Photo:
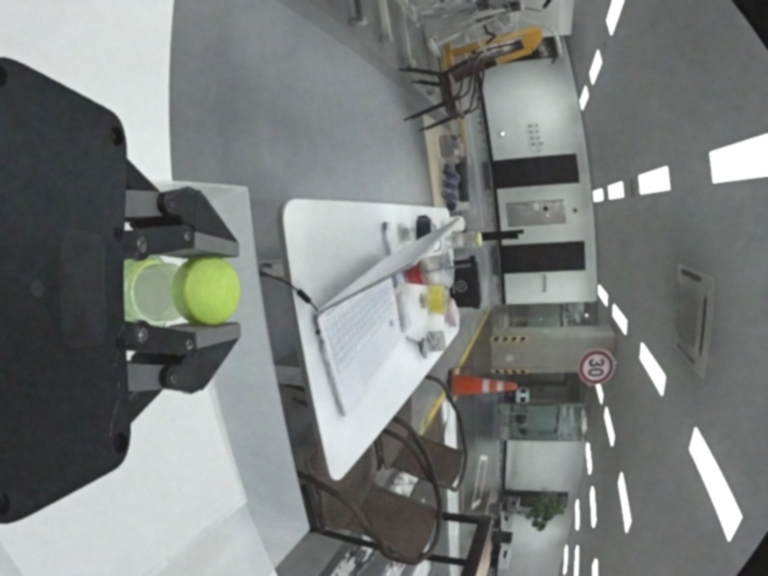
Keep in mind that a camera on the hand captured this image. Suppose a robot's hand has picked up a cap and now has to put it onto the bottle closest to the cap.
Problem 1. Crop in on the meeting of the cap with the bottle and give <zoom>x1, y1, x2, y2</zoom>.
<zoom>90, 220, 240, 370</zoom>
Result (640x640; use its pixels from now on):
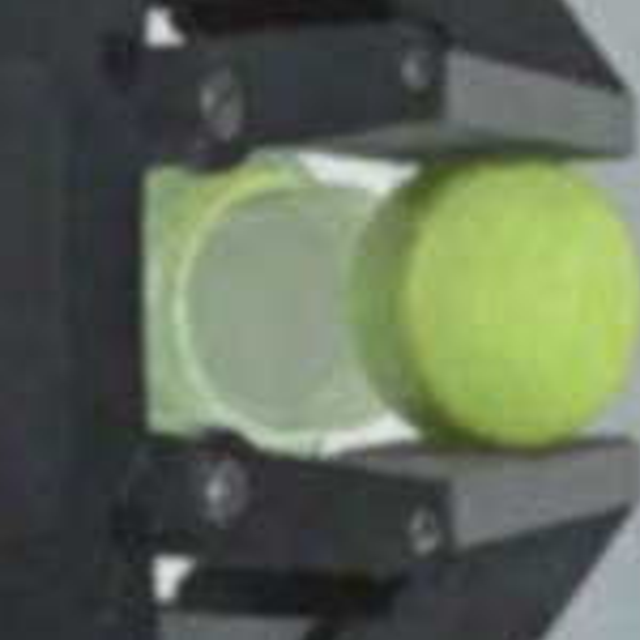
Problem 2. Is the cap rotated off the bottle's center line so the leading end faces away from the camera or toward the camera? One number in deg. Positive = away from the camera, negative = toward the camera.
9
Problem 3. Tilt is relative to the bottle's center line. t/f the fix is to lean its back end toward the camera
false
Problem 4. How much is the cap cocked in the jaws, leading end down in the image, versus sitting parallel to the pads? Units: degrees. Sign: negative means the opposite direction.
0
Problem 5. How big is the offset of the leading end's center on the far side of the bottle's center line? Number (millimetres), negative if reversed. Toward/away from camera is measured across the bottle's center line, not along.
11.9
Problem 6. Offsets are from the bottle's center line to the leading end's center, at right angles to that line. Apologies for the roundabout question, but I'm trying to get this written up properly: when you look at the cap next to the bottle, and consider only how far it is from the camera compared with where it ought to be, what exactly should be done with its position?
Move it closer to the camera
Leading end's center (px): (471, 301)
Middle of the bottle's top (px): (339, 306)
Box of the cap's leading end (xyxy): [345, 157, 587, 445]
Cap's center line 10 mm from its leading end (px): (518, 300)
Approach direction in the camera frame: [-0.92, 0.04, 0.40]
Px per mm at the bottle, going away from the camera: 7.7
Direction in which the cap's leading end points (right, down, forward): [-0.84, 0.02, 0.54]
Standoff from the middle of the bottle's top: 8.0 mm
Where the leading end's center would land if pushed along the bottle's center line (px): (427, 304)
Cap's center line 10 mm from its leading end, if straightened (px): (531, 298)
